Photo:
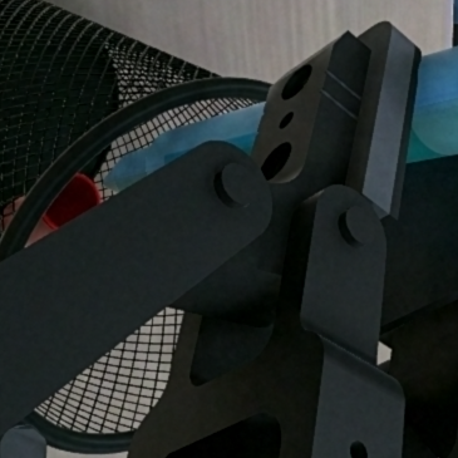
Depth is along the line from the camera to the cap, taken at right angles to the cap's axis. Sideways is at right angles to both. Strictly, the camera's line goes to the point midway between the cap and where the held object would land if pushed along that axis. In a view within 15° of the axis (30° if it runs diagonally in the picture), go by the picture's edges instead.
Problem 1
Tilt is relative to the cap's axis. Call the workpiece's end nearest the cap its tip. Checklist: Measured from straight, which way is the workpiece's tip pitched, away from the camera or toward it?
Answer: The tip is pitched 3.1° toward the camera.
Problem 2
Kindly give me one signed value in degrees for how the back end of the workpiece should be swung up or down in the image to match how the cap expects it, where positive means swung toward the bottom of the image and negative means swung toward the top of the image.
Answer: -4.9°
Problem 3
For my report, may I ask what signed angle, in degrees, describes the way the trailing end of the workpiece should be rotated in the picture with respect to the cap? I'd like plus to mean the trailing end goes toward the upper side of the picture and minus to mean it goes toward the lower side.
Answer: +4.9°
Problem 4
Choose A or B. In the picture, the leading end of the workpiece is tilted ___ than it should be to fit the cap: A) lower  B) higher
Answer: B
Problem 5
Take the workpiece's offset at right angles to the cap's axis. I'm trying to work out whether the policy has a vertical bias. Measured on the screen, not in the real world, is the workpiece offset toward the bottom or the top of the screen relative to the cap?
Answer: Top
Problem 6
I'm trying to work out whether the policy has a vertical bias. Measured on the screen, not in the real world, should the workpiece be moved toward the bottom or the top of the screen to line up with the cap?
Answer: Bottom
